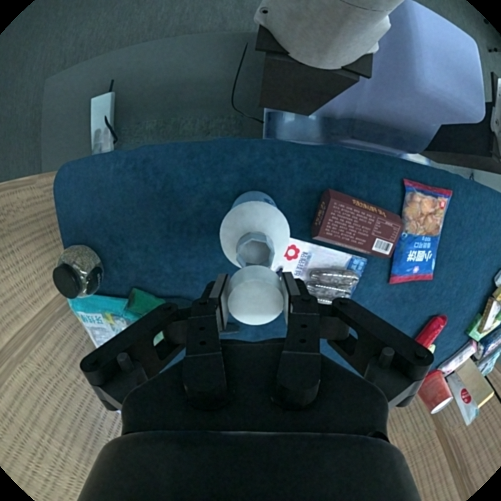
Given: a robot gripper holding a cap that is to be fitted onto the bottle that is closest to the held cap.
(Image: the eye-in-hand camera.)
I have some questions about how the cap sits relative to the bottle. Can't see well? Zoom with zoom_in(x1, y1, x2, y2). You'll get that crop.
zoom_in(180, 200, 320, 340)
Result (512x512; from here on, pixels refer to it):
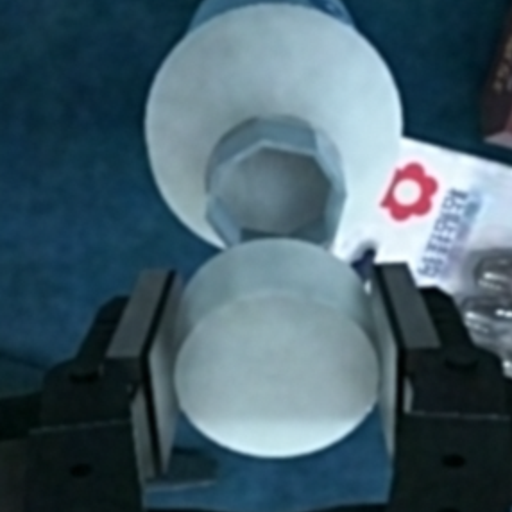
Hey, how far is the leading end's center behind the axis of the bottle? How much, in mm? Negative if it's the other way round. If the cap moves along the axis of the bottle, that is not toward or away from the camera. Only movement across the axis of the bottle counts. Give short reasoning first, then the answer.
Leading end at [275, 324], bottle at [275, 207]
Gap along the axis ≈ 30.4 mm
Pushed straight on, it lands at [274, 249]
Its miss has a component of 42.4 px away from the viewer
Scale that way ≈ 4.23 px/mm
Offset = 42.4 / 4.23 = 10.0 mm
Answer: 10.0
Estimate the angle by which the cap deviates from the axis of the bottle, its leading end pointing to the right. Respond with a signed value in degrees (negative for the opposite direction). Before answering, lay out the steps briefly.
Leading end at [275, 324]
10 mm back along its center line: [276, 356]
If it were straight, that would be at [276, 355]
The difference has a component of 0.3 px to the right
At about 5.78 px/mm, that's 0.3 / 5.78 = 0.1 mm
Its back end leans asin(0.1 / 10) = 1° that way, so its leading end points to the left
Answer: -1
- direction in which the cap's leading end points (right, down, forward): [0.00, -0.41, 0.91]
